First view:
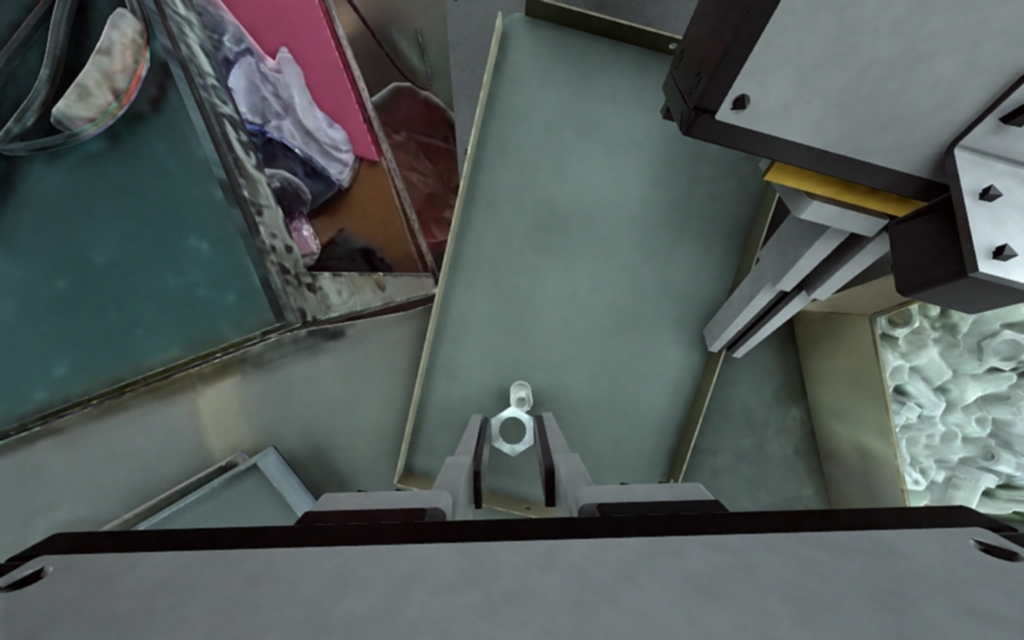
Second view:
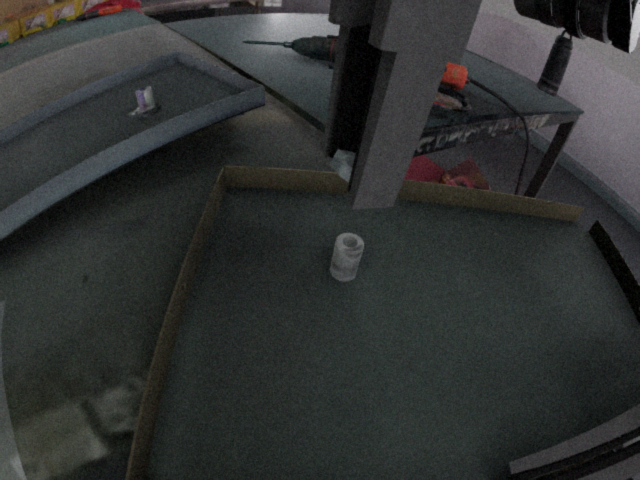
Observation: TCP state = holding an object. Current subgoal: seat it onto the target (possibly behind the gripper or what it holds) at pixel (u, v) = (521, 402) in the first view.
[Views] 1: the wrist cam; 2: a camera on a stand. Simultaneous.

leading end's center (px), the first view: x=512, y=430
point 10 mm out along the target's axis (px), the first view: x=522, y=409
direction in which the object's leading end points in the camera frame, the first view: [0.02, 0.21, 0.98]
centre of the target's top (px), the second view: x=350, y=242
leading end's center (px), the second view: x=354, y=173
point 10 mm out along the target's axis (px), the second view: x=354, y=222
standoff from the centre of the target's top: 28 mm
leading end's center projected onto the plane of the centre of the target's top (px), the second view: x=342, y=234
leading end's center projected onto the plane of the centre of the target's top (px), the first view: x=512, y=406
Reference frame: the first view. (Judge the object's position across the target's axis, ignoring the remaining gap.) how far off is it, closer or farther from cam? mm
farther, 2 mm
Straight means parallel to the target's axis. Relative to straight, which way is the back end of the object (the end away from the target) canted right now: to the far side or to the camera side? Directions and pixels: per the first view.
Camera side
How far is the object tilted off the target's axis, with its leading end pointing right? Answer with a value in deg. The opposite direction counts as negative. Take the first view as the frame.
0
